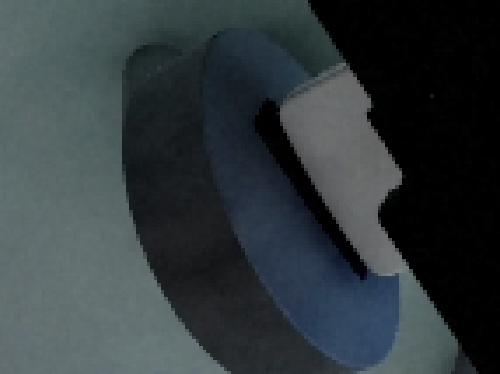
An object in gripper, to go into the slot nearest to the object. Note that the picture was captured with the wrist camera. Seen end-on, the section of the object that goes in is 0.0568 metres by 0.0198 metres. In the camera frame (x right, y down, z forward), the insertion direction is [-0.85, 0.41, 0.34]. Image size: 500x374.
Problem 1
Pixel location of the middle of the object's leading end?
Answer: x=328, y=186

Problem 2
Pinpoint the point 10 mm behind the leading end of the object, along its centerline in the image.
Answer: x=359, y=172

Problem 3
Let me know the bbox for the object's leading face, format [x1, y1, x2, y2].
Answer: [271, 97, 377, 277]

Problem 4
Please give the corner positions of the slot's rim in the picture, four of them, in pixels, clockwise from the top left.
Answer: x=267, y=92, x=369, y=242, x=364, y=285, x=252, y=126

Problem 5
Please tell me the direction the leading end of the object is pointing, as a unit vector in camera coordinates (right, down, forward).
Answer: [-0.84, 0.41, 0.36]

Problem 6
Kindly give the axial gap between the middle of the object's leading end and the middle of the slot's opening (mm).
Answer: 4.3

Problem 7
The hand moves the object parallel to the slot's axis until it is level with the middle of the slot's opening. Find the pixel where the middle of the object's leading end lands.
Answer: x=314, y=192

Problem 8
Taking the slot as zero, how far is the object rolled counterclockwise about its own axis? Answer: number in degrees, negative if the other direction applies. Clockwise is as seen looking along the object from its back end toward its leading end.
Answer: -9

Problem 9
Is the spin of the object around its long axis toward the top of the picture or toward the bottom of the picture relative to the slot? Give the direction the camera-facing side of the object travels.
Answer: up

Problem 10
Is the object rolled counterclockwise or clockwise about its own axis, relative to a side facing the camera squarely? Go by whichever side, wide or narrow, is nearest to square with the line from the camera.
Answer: counterclockwise

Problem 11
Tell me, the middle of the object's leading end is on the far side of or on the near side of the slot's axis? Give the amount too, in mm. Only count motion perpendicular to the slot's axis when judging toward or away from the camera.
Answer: Can't tell exactly from this view: somewhere between 9.0 mm to the near side and 3.0 mm to the far side. A closer look or another angle would help.
